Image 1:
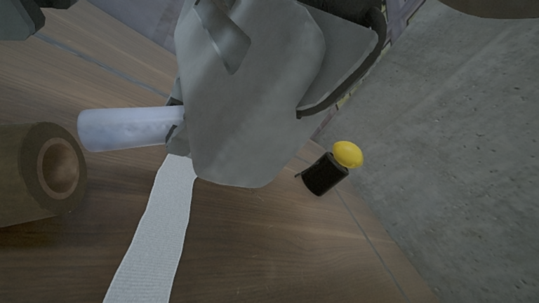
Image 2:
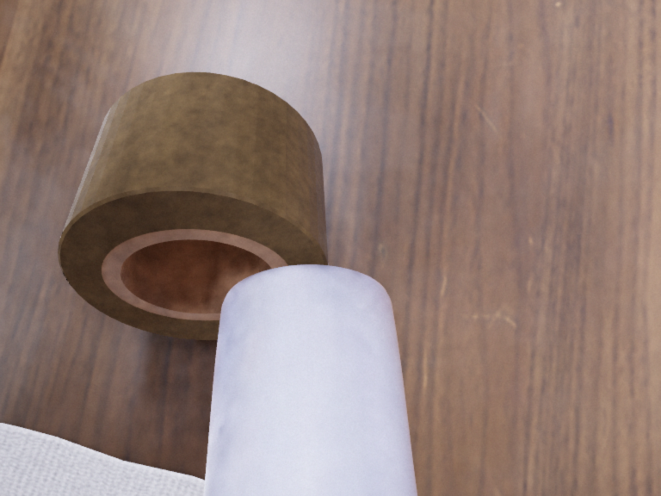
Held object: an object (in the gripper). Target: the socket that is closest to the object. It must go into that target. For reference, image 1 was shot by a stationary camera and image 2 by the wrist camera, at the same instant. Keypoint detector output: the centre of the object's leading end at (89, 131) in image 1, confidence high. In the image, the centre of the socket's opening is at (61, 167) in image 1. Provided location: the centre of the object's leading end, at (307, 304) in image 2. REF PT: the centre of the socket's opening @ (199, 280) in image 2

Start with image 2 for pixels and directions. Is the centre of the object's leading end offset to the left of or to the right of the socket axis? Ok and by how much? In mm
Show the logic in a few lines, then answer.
Leading end at (307, 304), socket at (199, 280)
Gap along the axis ≈ 13.2 mm
Pushed straight in, it lands at (306, 254)
Its miss has a component of 104.5 px to the right
Scale that way ≈ 4.36 px/mm
Offset = 104.5 / 4.36 = 24.0 mm
Answer: 24.0 mm right
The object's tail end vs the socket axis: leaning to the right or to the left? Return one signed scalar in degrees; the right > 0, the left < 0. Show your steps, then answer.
Leading end at (307, 304)
30 mm back along its center line: (310, 452)
If it were straight, that would be at (311, 453)
The difference has a component of 0.9 px to the left
At about 5.75 px/mm, that's 0.9 / 5.75 = 0.2 mm
Its tail end leans asin(0.2 / 30) = 0° that way
Answer: 0
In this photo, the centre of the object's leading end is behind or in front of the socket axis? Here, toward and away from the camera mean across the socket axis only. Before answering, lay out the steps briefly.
Image 2: leading end at (307, 304), socket at (199, 280)
Image 1: leading end at (89, 131), socket at (61, 167)
Let g be the gap along the axis, d the offset away from image 2's camera, and s the offset to the right in image 2
s ≈ 24.0 mm
In image 2 it looks 2.5 mm out along the axis: 0.83 g + 0.55 d - 0.07 s = 2.5
In image 1 it looks -24.5 mm across the axis (down is positive): 0.8 d - 0.61 s = -24.5
Solving: g = 13.2 mm, d = -12.3 mm
Answer: In front
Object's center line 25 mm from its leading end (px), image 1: (129, 127)
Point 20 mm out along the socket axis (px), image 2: (189, 358)
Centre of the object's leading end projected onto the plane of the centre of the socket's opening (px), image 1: (65, 132)
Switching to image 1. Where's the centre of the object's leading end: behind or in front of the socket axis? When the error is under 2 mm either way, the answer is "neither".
Behind
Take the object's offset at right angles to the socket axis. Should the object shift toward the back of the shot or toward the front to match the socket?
Toward the front
